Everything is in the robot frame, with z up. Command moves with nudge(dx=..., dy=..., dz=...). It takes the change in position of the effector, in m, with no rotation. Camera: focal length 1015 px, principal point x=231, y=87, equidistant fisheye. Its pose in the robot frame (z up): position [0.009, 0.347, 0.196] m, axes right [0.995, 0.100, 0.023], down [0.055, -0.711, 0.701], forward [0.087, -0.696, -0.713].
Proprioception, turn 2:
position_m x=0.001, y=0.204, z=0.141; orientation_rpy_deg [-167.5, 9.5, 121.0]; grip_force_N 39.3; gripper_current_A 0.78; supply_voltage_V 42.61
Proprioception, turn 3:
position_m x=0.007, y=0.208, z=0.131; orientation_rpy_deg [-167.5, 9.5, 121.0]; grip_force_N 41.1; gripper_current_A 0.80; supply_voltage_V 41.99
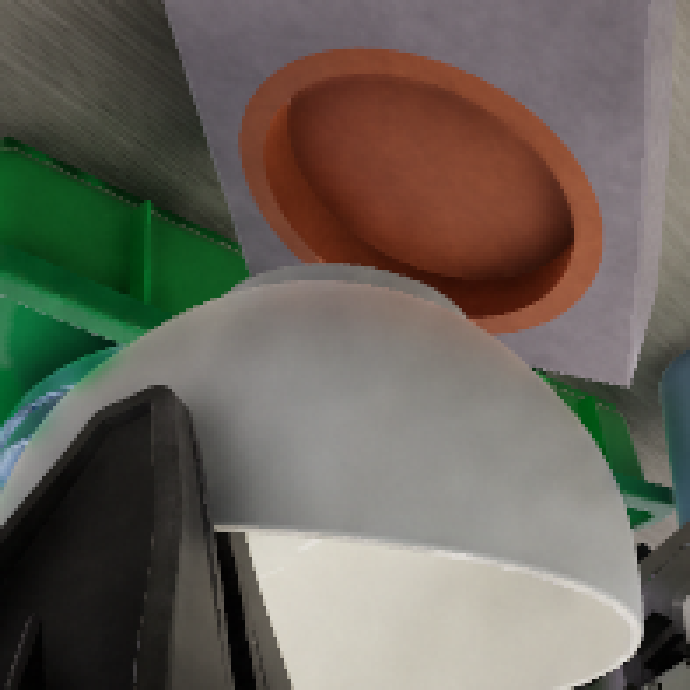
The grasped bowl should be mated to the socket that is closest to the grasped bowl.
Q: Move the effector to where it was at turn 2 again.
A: nudge(dx=-0.006, dy=-0.004, dz=0.010)

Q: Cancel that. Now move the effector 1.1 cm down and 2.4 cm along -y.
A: nudge(dx=0.000, dy=-0.024, dz=-0.011)
